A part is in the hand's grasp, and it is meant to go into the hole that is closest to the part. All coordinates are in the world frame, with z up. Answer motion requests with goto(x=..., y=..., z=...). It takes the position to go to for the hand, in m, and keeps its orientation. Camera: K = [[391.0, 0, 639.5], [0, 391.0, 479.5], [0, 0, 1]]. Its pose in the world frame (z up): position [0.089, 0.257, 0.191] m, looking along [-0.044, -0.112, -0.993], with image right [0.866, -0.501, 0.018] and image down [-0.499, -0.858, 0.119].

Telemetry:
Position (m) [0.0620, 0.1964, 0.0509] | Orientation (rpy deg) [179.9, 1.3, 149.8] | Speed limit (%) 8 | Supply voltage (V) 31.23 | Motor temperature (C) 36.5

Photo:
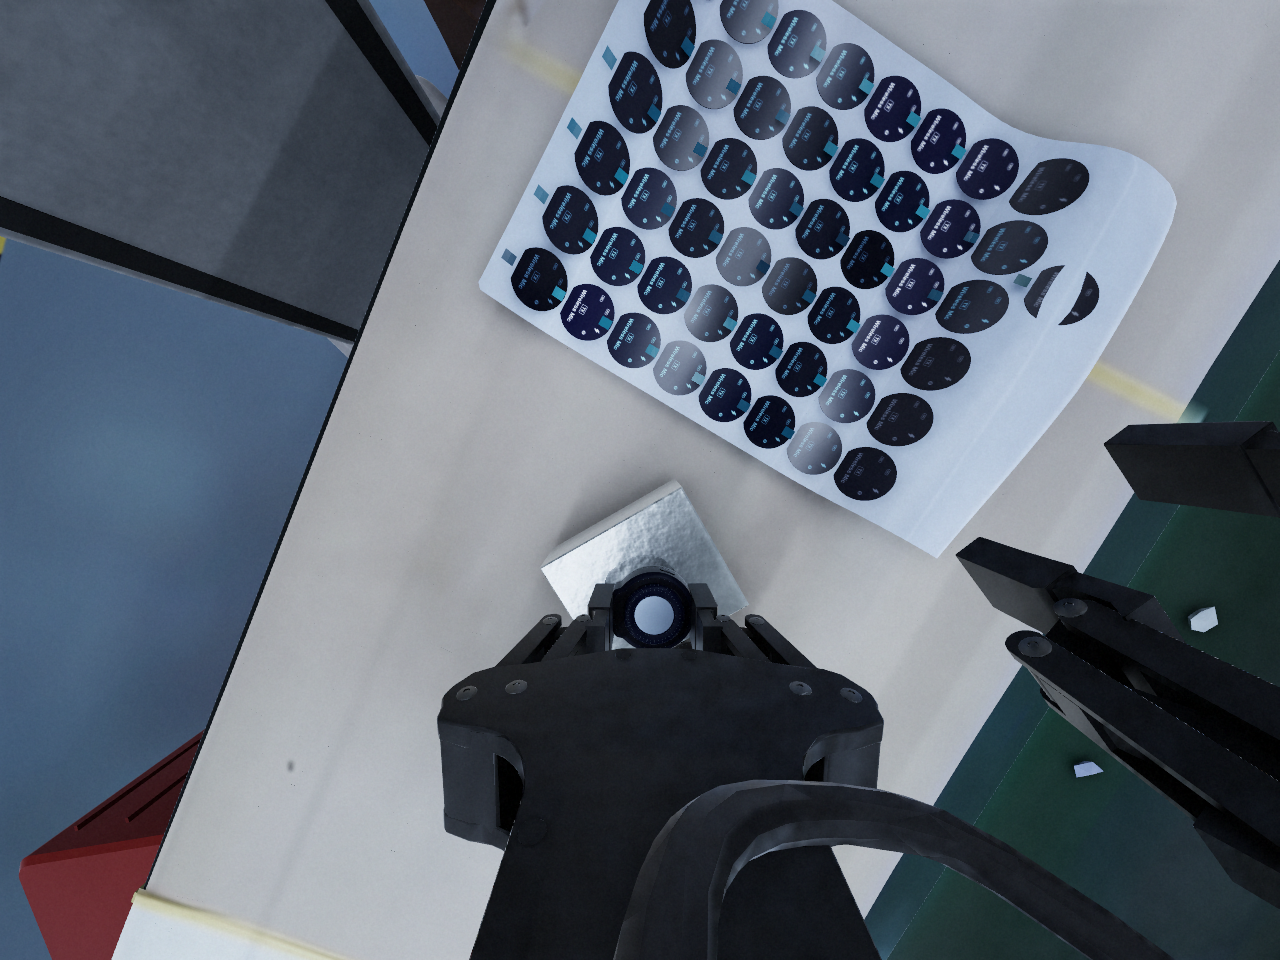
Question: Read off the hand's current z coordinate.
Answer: 0.0509
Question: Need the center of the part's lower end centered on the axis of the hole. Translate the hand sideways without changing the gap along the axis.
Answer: goto(x=0.0580, y=0.1948, z=0.0509)
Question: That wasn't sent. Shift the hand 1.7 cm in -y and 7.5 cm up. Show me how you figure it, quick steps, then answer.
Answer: Now at [0.0620, 0.1964, 0.0509]
Move by [0.0000, -0.0170, 0.0750]
x: 0.0620 + 0.0000 = 0.0620
y: 0.1964 - 0.0170 = 0.1794
z: 0.0509 + 0.0750 = 0.1259
Final answer: goto(x=0.0620, y=0.1794, z=0.1259)
